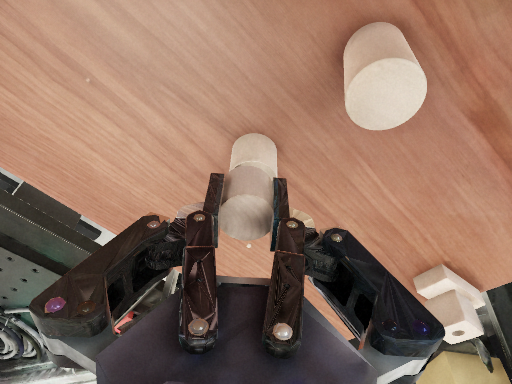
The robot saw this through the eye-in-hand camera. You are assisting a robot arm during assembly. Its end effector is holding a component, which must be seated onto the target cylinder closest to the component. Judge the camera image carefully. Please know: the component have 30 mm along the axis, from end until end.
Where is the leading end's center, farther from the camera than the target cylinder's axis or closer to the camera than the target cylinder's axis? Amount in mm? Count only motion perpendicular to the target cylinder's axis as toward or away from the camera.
Closer, 2.6 mm
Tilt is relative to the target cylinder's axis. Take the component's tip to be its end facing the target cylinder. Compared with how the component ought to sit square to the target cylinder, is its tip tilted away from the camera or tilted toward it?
Away from the camera
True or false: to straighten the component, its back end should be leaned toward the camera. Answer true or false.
false
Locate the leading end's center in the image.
[247, 187]
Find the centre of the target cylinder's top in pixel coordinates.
[252, 181]
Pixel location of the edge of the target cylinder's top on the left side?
[227, 179]
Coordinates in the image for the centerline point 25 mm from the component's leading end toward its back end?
[246, 213]
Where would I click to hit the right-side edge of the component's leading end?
[272, 189]
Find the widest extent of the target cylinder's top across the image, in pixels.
49 px
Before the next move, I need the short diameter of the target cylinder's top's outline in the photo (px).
38 px
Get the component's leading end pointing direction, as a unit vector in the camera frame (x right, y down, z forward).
[0.01, -0.53, 0.85]
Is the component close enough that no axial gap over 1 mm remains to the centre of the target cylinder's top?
No
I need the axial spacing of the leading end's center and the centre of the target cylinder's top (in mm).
9.0 mm
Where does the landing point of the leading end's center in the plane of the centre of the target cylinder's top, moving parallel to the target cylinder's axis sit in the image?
[248, 177]
